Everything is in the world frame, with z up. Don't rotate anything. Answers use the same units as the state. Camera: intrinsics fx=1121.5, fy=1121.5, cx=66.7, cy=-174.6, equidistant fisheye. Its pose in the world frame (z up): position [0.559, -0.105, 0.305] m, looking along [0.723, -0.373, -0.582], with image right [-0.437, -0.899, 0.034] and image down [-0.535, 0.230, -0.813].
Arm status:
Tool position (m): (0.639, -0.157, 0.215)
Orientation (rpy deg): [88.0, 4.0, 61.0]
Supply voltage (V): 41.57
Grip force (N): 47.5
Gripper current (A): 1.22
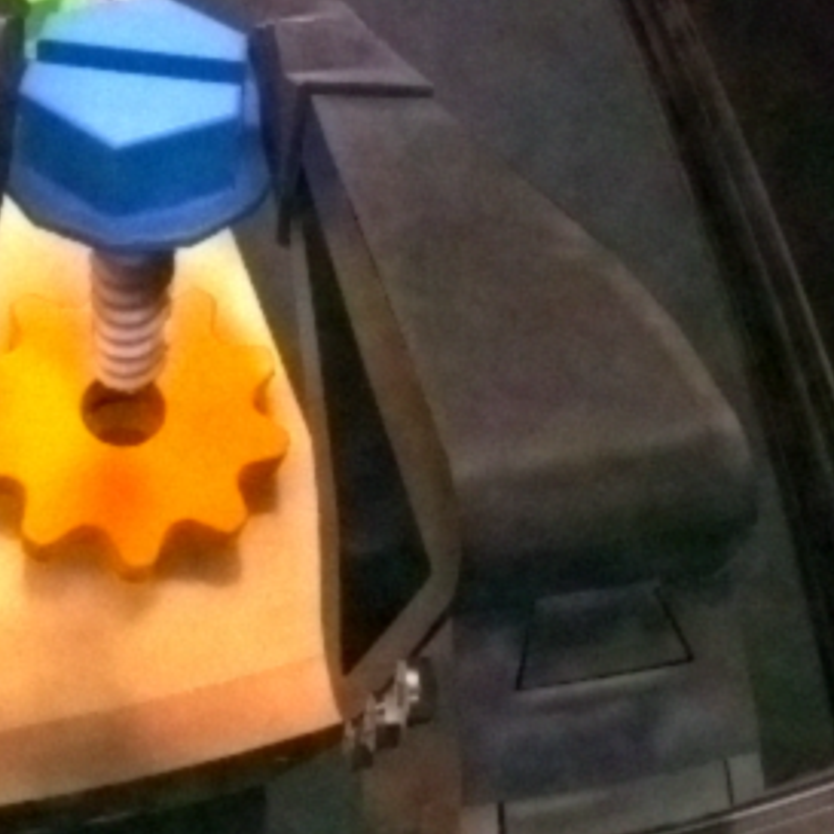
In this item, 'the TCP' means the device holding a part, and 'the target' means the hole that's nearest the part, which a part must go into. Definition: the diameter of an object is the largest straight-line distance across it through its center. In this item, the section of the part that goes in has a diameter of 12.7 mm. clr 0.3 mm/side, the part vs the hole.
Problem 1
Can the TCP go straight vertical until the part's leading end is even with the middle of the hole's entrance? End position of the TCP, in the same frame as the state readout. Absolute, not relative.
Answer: (0.639, -0.157, 0.198)
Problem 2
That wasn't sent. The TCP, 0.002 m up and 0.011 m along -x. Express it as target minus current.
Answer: (-0.011, 0.000, 0.002)
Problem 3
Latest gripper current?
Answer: 1.22 A
